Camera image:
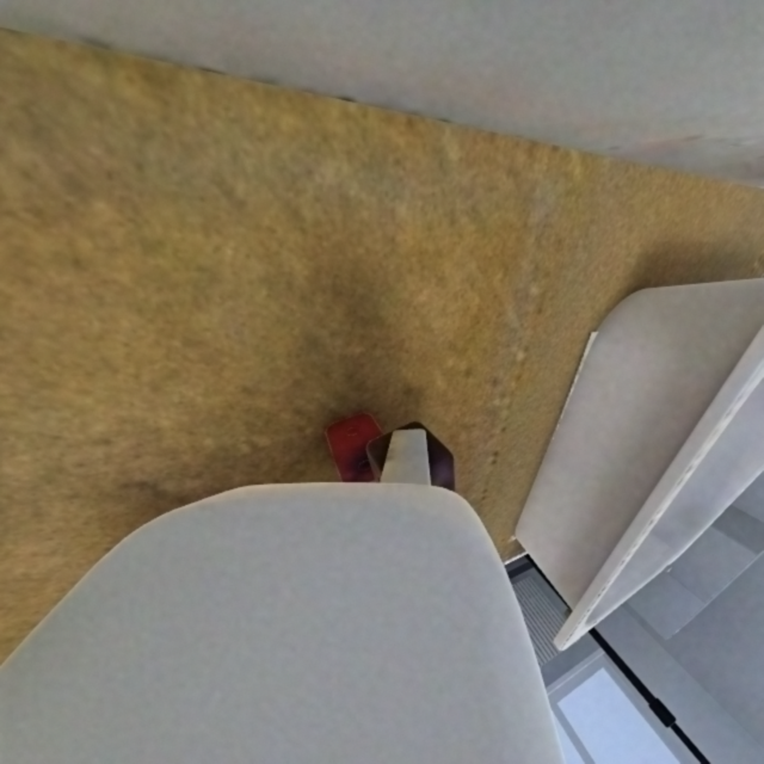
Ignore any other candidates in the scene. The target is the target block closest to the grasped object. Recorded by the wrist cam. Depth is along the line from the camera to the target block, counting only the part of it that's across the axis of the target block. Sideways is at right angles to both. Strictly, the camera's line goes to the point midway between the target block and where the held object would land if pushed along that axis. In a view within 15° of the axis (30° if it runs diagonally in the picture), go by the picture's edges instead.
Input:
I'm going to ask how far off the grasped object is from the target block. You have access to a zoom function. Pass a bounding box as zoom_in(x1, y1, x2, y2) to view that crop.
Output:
zoom_in(270, 330, 480, 540)
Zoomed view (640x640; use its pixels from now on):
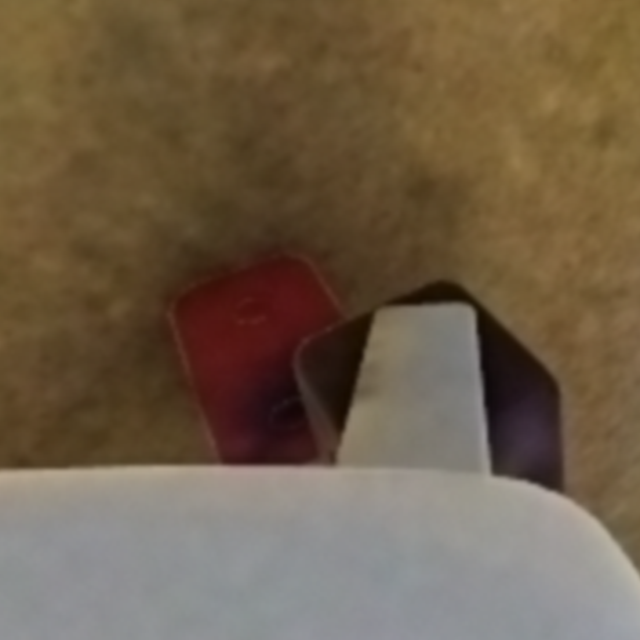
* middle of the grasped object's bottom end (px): [383, 369]
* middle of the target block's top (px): [292, 416]
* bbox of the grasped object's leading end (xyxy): [286, 268, 464, 466]
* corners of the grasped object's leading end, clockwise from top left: [286, 341], [448, 268], [464, 393], [320, 466]
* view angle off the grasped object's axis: 48 deg
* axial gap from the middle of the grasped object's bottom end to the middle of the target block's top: 3.4 mm
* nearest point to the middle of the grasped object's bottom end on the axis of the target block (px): [298, 428]
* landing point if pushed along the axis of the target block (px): [376, 358]
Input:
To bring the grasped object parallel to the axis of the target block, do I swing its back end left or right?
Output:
left
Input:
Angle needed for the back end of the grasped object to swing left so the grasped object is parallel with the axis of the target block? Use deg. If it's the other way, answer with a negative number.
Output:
3
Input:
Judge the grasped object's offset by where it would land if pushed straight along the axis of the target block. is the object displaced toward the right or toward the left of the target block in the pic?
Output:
toward the right
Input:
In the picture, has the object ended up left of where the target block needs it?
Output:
No
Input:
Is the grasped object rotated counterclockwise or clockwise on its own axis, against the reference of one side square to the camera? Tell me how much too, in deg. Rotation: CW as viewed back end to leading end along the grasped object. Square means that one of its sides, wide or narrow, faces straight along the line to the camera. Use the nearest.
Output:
clockwise, 19 deg
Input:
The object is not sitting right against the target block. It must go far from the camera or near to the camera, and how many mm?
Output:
Far from the camera, by 2.0 mm.
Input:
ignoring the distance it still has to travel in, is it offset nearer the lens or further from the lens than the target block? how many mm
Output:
nearer the lens, 2.0 mm
